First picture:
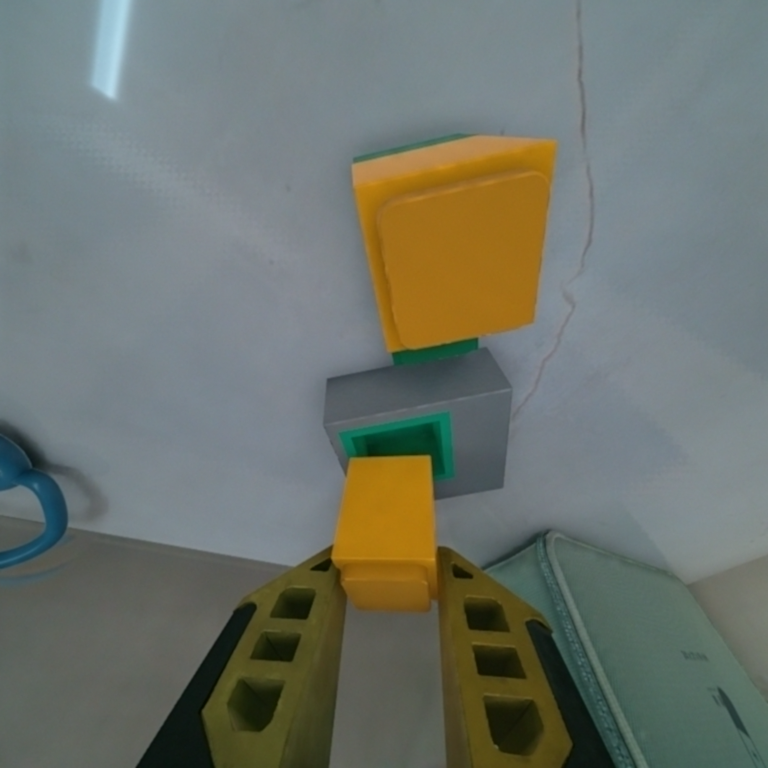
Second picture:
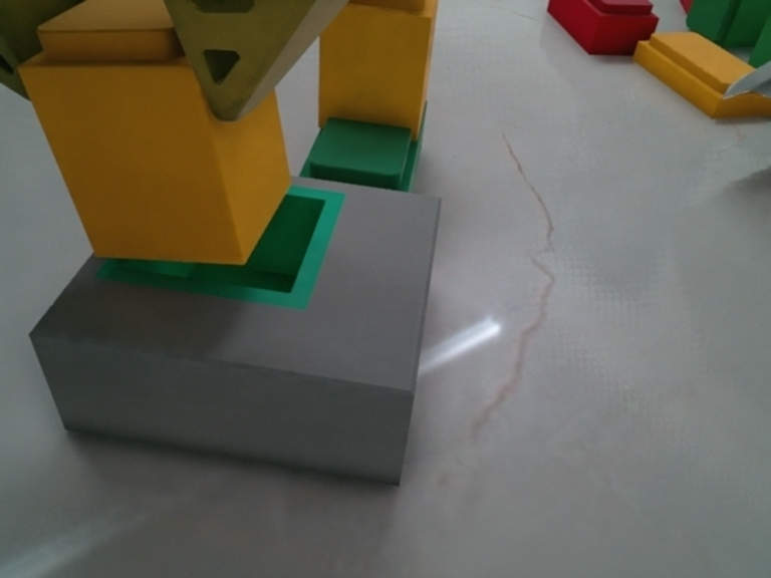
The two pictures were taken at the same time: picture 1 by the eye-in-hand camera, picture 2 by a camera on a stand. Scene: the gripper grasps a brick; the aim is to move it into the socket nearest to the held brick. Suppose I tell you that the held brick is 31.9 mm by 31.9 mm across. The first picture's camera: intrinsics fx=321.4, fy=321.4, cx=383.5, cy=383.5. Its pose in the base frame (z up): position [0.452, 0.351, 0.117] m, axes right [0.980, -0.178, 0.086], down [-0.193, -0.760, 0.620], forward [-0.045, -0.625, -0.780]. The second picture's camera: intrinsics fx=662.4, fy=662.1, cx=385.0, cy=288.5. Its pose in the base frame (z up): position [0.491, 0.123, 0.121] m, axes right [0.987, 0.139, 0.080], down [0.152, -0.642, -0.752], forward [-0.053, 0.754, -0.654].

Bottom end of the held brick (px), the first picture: (394, 480)
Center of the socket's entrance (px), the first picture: (401, 457)
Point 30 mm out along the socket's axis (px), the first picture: (412, 524)
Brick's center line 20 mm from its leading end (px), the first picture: (391, 526)
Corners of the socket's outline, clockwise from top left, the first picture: (350, 437), (439, 420), (445, 474), (369, 487)
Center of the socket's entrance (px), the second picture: (233, 230)
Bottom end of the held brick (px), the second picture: (200, 217)
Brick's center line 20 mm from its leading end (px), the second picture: (175, 130)
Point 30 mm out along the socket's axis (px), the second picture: (222, 108)
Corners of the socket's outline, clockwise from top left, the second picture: (185, 179), (326, 199), (290, 293), (123, 267)
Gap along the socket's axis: 6.8 mm
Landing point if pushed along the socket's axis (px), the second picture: (203, 243)
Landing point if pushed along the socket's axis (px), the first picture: (392, 467)

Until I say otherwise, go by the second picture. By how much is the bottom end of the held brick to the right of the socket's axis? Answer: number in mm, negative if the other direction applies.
-6.8

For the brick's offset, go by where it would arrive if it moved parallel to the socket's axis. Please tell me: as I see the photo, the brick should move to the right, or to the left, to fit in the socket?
To the right

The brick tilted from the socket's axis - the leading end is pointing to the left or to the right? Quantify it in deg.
8° right

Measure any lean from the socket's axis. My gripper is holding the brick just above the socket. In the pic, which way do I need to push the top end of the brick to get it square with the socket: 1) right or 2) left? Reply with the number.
1

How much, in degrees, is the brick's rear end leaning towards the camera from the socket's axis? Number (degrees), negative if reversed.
-5

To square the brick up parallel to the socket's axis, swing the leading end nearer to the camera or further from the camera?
Further

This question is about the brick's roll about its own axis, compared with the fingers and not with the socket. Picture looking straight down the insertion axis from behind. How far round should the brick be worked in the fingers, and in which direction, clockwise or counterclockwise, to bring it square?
5° clockwise

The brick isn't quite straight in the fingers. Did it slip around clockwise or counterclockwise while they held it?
It slipped around counterclockwise, 5 degrees.

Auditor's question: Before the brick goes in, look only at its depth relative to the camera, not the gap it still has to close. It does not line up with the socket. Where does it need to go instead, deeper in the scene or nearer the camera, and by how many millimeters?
Deeper in the scene, 3.6 mm

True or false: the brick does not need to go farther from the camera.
False

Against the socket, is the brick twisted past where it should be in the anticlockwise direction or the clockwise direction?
clockwise

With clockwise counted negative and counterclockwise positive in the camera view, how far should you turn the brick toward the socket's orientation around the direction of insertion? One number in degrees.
+2°

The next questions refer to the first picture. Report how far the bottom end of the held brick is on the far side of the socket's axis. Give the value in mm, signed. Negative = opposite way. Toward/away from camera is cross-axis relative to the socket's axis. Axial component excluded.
6.2

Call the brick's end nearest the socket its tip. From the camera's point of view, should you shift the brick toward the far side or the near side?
The near side

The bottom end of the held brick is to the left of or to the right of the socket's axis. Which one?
Left

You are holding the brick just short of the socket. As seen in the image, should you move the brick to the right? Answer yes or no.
Yes
